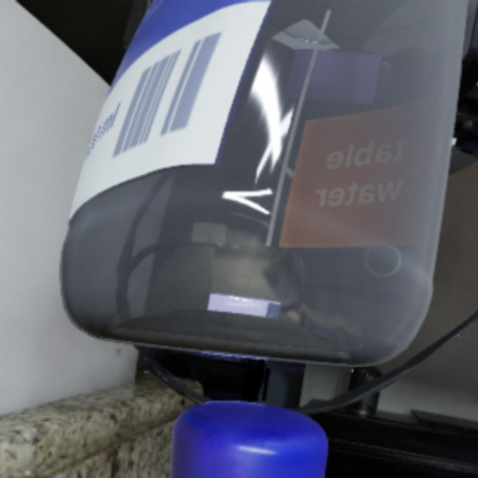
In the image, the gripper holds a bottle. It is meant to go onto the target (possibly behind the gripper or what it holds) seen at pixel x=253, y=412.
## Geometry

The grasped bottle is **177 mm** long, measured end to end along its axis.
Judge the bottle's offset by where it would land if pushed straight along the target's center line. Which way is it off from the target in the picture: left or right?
Left
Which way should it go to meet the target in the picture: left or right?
Right
